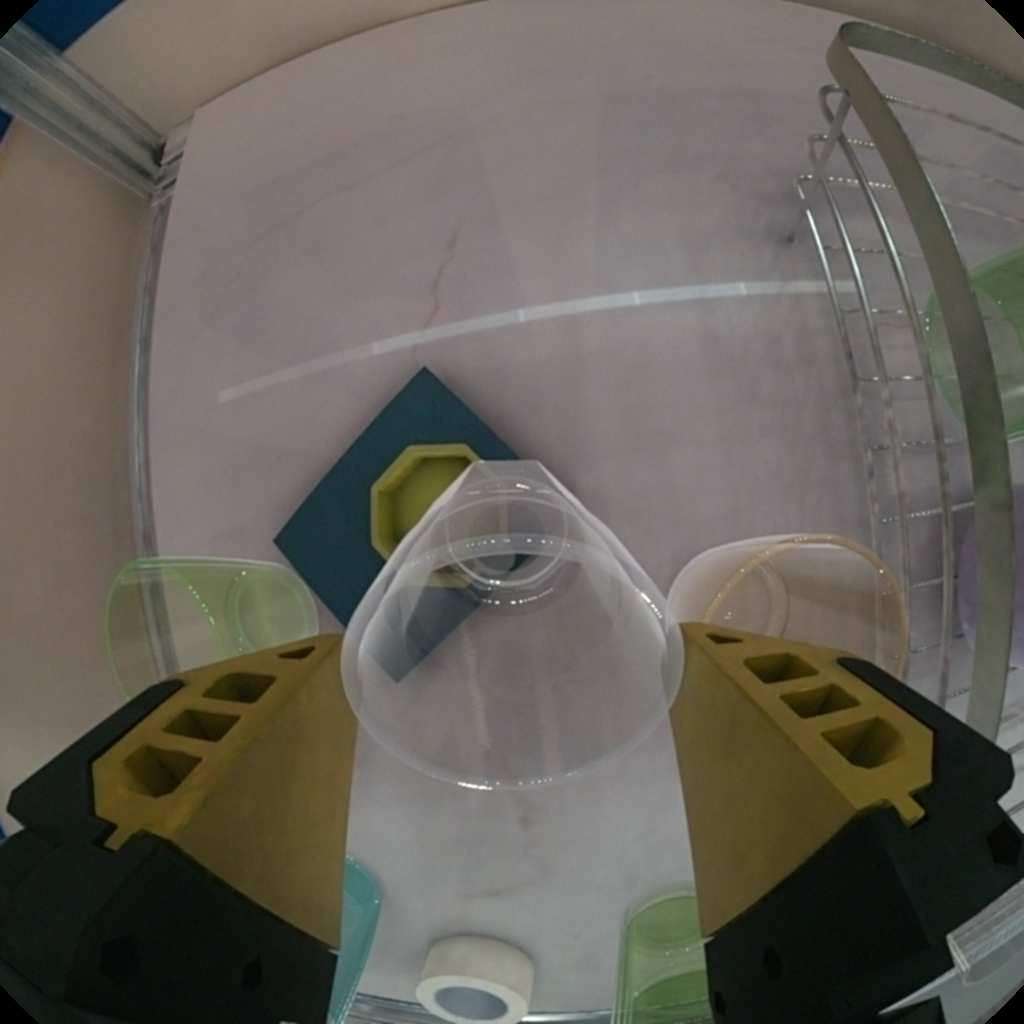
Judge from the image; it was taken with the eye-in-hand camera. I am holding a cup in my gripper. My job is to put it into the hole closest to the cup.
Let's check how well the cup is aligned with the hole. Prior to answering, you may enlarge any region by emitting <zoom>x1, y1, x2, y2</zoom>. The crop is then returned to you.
<zoom>300, 220, 790, 710</zoom>
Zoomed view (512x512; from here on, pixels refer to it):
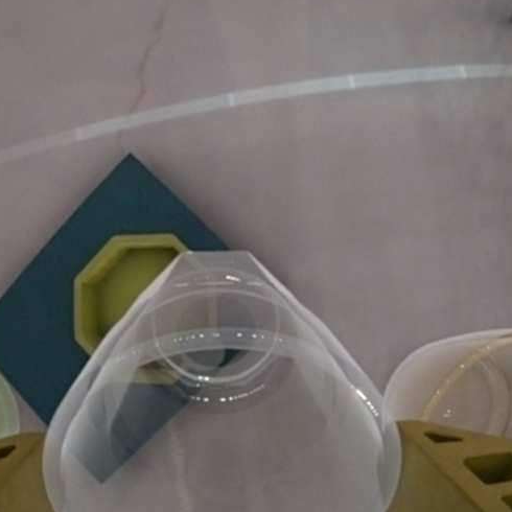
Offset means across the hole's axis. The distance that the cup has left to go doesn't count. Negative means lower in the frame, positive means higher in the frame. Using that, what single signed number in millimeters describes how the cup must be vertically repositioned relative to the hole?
+3.3 mm
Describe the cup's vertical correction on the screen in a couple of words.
Move it up
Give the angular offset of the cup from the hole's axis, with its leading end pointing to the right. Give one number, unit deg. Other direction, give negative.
-8
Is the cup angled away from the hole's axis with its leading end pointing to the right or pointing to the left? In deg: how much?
Left, 8°
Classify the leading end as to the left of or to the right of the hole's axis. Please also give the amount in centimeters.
Right, 3.09 cm
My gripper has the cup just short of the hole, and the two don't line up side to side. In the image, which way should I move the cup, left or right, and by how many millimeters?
Left, 30.9 mm
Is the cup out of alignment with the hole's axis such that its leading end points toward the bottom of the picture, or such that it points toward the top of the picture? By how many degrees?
Up, 22°
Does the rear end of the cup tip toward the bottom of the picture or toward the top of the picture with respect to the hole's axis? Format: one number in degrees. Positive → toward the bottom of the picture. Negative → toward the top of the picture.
22
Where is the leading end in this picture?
(215, 322)
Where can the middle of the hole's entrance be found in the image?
(142, 309)
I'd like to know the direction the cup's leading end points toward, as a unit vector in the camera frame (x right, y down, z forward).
[-0.03, -0.39, 0.92]
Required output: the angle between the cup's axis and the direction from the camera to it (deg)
25°
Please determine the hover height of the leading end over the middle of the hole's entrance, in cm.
2.85 cm
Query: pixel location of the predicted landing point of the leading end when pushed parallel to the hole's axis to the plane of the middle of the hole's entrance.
(226, 318)
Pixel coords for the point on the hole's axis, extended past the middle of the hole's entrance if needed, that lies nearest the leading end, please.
(116, 310)
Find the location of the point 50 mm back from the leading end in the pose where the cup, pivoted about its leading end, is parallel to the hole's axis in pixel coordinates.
(180, 332)
